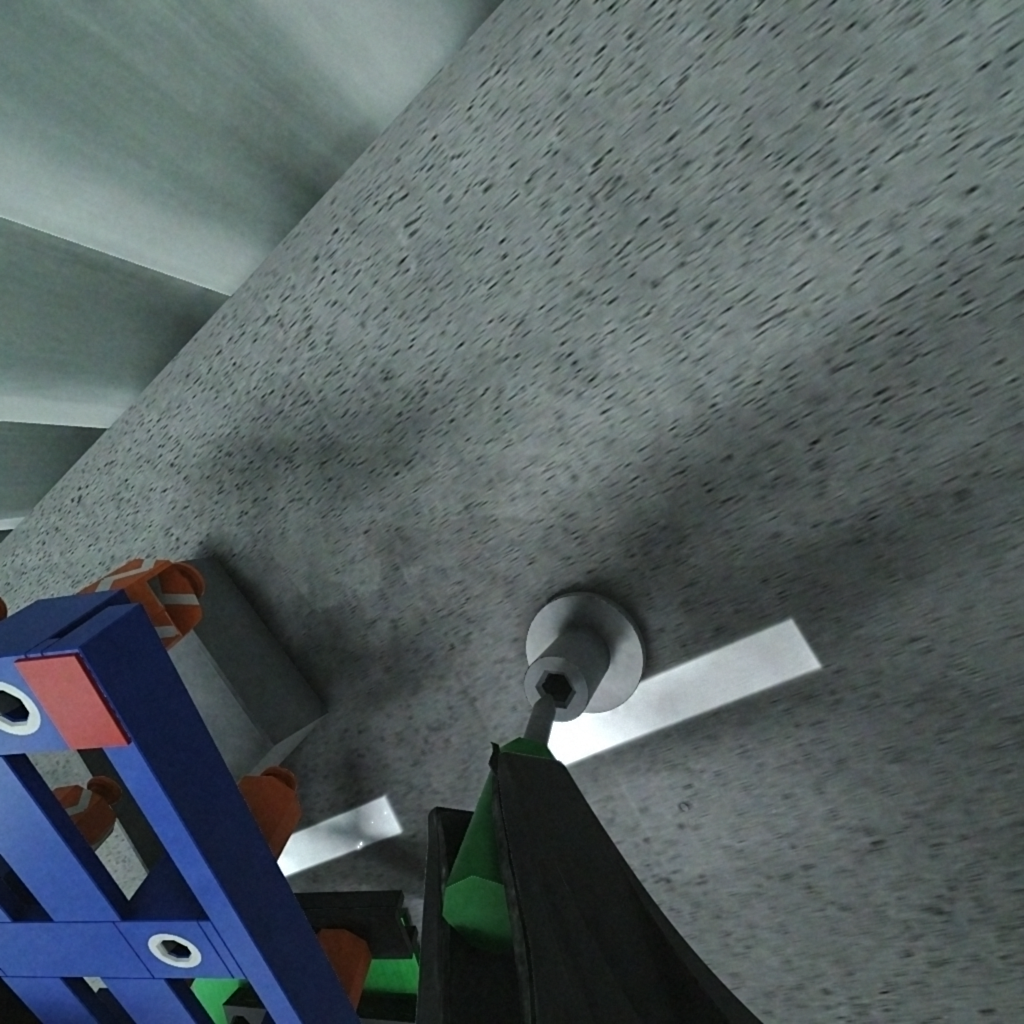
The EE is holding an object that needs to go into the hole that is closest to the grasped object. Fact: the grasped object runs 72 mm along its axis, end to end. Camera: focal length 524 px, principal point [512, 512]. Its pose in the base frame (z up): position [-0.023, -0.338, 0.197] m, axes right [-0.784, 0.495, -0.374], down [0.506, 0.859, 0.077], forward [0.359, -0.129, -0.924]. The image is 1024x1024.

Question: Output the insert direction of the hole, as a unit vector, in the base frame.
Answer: [0.00, 0.00, -1.00]
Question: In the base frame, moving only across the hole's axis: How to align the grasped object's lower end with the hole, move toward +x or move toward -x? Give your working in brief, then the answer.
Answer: Move to the right ≈ 0.6 mm, along [-0.85, 0.53, 0.00]
Move toward the bottom of the picture ≈ -0.4 mm, along [0.53, 0.85, 0.00]
x: 0.6 × -0.85 + -0.4 × 0.53 = -0.7 mm
So: -x
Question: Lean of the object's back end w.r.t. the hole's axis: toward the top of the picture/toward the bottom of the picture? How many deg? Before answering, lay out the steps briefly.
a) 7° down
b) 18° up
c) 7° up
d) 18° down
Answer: Leading end at [547, 697]
50 mm back along its center line: [512, 821]
If it were straight, that would be at [478, 788]
The difference has a component of 27.5 px toward the bottom of the picture
At about 4.3 px/mm, that's 27.5 / 4.3 = 6.4 mm
Its back end leans asin(6.4 / 50) = 7° that way, so its leading end points toward the top of the picture
So: a
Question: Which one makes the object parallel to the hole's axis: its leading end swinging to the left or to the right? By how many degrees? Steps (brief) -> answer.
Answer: Leading end at [547, 697]
50 mm back along its center line: [512, 821]
If it were straight, that would be at [478, 788]
The difference has a component of 33.1 px to the right
At about 4.28 px/mm, that's 33.1 / 4.28 = 7.7 mm
Its back end leans asin(7.7 / 50) = 9° that way, so its leading end points to the left
So: Right, 9°
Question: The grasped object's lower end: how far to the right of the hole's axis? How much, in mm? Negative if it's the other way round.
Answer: -0.6
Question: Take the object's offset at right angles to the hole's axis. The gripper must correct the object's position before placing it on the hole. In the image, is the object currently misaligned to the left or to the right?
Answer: To the left
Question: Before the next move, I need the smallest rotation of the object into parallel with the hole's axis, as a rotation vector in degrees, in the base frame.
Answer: [11, 4, 0]
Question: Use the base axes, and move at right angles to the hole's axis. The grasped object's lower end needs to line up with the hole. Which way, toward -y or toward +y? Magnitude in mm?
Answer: 0.0 mm
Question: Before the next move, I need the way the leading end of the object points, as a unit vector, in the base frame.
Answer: [0.06, -0.19, -0.98]
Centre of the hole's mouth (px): [555, 689]
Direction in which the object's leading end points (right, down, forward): [0.22, -0.21, 0.95]
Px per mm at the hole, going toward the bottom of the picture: 3.0
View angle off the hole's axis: 29°
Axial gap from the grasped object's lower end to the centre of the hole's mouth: 5.9 mm
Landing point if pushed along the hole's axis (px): [553, 690]
